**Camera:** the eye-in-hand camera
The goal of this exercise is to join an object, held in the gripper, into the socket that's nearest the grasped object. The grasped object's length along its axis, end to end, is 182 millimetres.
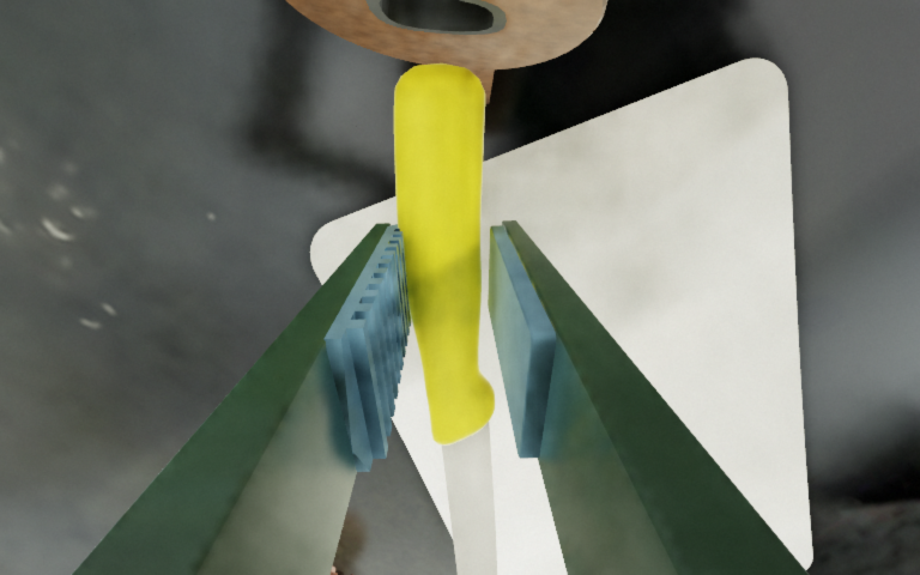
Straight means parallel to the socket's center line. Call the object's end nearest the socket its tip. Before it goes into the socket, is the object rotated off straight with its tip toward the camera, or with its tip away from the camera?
It's rotated with its tip away from the camera.

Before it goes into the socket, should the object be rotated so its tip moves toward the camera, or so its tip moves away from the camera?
It should be rotated so its tip moves toward the camera.

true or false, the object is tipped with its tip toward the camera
false

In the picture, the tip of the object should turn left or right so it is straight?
right

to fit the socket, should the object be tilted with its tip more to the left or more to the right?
right

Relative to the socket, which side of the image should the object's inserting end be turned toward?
Right
